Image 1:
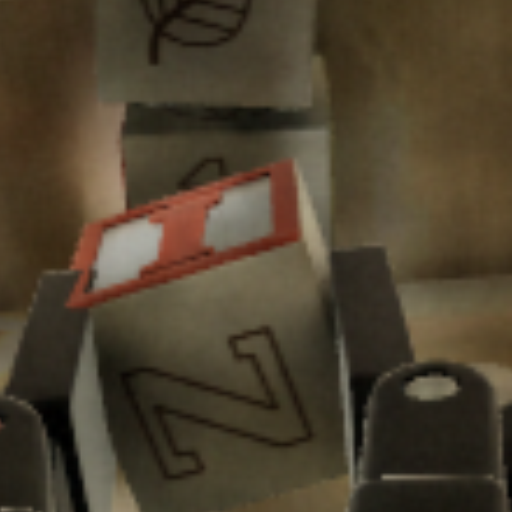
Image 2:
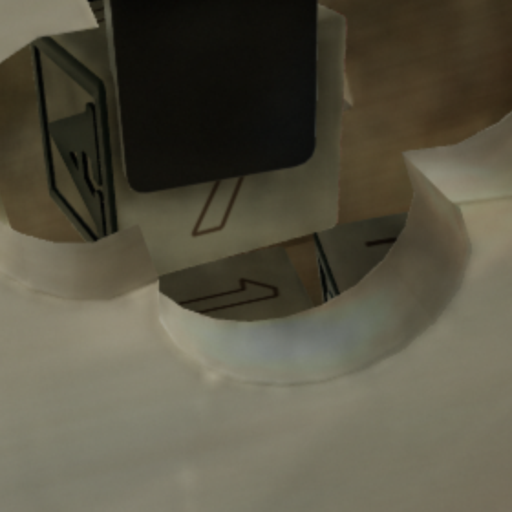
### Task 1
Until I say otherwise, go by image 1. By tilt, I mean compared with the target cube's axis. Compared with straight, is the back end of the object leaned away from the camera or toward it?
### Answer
Toward the camera
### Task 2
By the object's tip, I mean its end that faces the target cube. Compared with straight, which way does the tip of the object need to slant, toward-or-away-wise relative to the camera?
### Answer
Toward the camera
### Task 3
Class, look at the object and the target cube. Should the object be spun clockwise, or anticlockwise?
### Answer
clockwise
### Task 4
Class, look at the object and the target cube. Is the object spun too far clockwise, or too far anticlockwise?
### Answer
anticlockwise
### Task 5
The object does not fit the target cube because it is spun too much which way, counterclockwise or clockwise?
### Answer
counterclockwise
